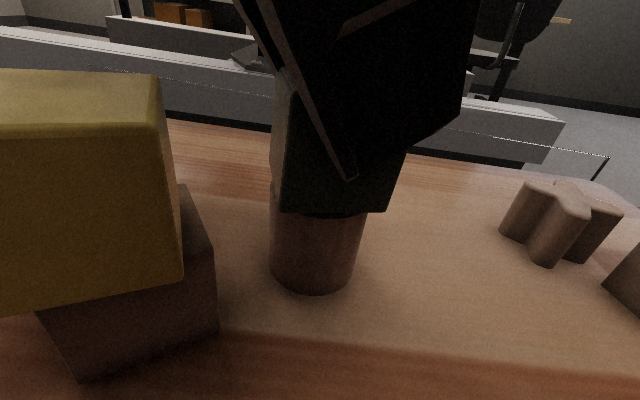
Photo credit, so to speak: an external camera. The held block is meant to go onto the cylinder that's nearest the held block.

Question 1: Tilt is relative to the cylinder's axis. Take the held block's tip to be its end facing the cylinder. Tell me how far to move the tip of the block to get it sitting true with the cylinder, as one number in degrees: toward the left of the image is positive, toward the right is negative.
-2°
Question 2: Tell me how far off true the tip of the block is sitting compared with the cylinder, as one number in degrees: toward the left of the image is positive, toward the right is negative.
2°
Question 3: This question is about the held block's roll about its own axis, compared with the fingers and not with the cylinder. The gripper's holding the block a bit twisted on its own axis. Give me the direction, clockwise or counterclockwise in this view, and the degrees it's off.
Clockwise, 10°
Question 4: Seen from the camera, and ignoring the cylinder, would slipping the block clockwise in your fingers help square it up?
No
